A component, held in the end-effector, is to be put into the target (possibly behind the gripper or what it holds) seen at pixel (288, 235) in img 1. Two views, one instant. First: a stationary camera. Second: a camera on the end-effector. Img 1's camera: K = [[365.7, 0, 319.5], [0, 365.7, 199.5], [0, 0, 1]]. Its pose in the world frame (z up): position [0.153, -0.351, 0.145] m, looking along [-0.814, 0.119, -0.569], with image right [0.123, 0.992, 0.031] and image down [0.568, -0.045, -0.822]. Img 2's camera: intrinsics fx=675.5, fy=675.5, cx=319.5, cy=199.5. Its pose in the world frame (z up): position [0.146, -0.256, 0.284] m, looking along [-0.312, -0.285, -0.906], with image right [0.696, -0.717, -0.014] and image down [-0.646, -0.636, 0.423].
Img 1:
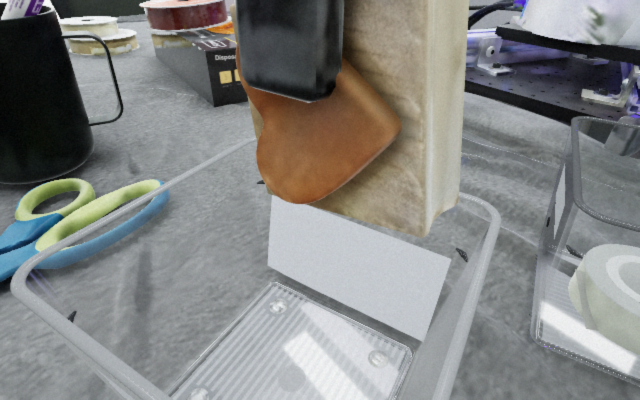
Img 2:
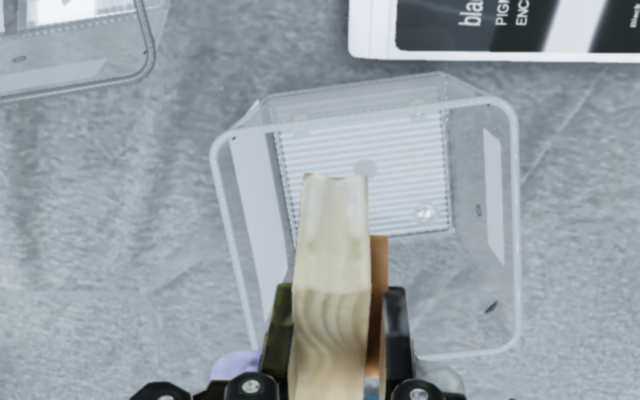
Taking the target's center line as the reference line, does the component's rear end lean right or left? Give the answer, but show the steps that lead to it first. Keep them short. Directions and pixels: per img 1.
Leading end at [354, 198]
30 mm back along its center line: [345, 85]
If it were straight, that would be at [365, 89]
The difference has a component of 19.1 px left
At about 4.3 px/mm, that's 19.1 / 4.3 = 4.4 mm
Its rear end leans asin(4.4 / 30) = 8° that way, so its leading end points right
So: Left

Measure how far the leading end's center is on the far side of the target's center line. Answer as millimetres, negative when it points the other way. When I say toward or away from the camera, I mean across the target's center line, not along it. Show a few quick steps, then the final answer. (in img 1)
Img 1: leading end at [354, 198], target at [288, 235]
Img 2: leading end at [333, 235], target at [374, 250]
Let g be the gap along the axis, d the offset away from img 1's camera, and s the offset to the right in img 1
s ≈ 17.7 mm
In img 1 it looks 9.4 mm out along the axis: 0.76 g + 0.64 d - 0.07 s = 9.4
In img 2 it looks -12.8 mm across the axis (right is positive): -0.87 d - 0.49 s = -12.8
Solving: g = 10.0 mm, d = 4.7 mm
So: 4.7

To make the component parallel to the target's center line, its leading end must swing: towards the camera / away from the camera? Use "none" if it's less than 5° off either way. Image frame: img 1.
Away
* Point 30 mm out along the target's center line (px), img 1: [286, 136]
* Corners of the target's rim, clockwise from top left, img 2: [211, 139], [510, 100], [516, 347], [263, 373]
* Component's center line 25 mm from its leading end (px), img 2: [331, 289]
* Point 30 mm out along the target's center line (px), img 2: [380, 298]
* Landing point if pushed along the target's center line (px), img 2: [333, 221]
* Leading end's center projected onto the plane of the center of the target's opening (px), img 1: [351, 227]
